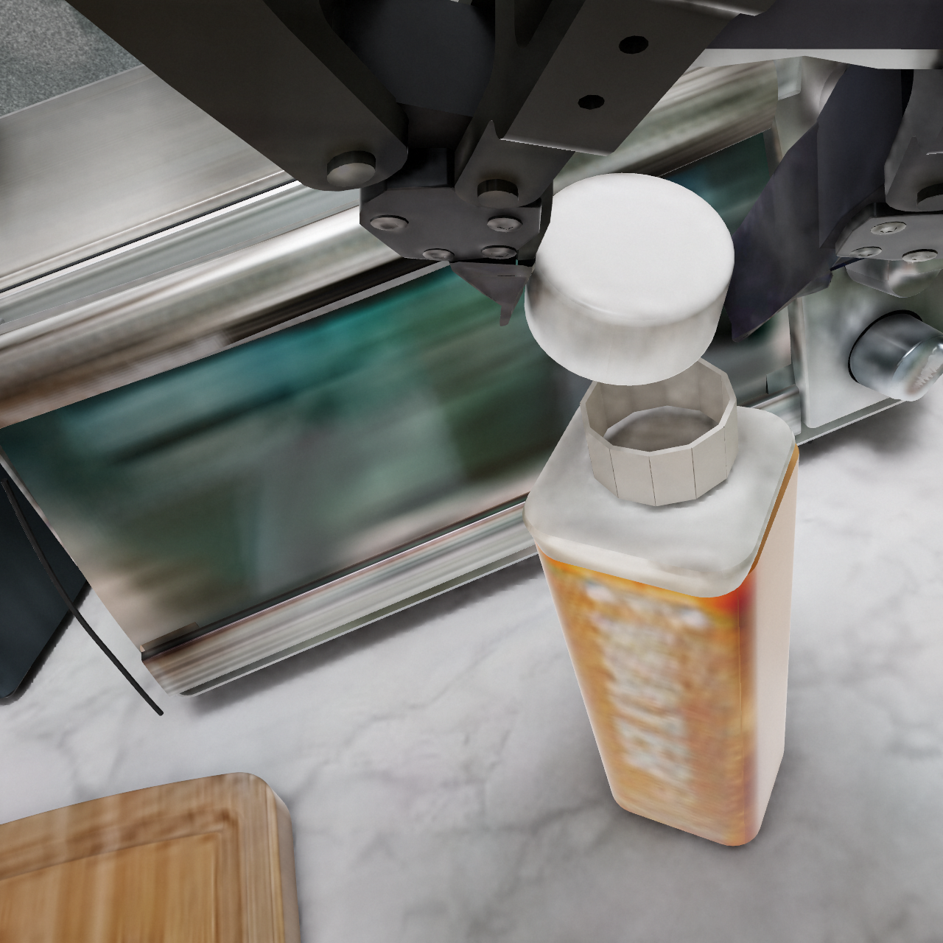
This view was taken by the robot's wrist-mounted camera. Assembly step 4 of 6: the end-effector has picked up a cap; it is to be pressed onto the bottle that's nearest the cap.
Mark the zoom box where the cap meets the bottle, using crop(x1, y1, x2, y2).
crop(470, 120, 860, 510)
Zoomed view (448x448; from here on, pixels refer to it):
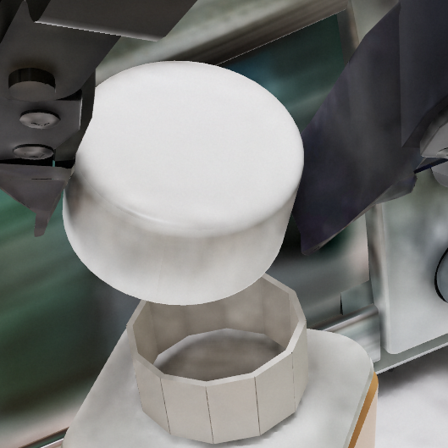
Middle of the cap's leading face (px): (171, 219)
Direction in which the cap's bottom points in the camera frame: [0.00, 0.51, 0.86]
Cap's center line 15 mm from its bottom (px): (183, 163)
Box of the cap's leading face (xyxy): [62, 139, 282, 308]
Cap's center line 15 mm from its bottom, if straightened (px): (161, 152)
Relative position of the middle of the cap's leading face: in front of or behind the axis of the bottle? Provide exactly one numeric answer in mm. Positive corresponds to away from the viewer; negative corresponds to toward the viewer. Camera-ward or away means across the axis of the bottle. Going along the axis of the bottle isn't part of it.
0.7
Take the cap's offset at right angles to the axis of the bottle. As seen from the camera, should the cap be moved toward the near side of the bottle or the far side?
near
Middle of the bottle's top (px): (213, 323)
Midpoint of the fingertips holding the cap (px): (172, 194)
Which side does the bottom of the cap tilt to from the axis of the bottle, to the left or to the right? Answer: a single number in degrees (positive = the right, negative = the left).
-14
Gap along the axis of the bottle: 27.4 mm
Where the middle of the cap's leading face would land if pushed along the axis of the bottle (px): (187, 325)
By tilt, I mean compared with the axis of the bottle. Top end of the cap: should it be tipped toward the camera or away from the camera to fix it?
away
